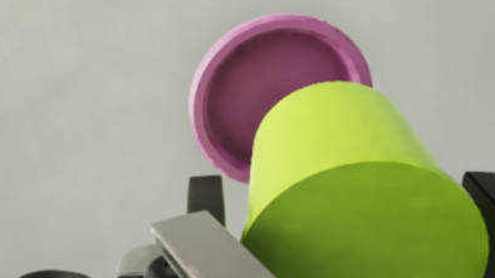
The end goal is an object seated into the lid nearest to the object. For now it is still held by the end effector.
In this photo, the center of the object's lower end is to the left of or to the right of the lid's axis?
right
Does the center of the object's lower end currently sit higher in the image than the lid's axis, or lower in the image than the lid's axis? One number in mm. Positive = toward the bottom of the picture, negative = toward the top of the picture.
4
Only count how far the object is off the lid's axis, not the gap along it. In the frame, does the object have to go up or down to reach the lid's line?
It has to go up in the frame.
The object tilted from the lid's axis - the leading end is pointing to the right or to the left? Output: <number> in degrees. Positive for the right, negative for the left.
4
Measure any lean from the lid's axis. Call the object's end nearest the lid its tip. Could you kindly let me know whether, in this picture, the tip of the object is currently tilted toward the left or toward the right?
The tip is tilted toward the right.
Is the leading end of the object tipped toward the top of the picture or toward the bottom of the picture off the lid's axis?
up
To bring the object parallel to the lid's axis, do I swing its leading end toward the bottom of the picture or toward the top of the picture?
down
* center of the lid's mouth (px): (282, 103)
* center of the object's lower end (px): (330, 145)
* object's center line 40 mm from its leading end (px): (365, 242)
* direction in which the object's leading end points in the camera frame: [-0.06, -0.40, 0.91]
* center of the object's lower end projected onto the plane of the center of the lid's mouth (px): (307, 118)
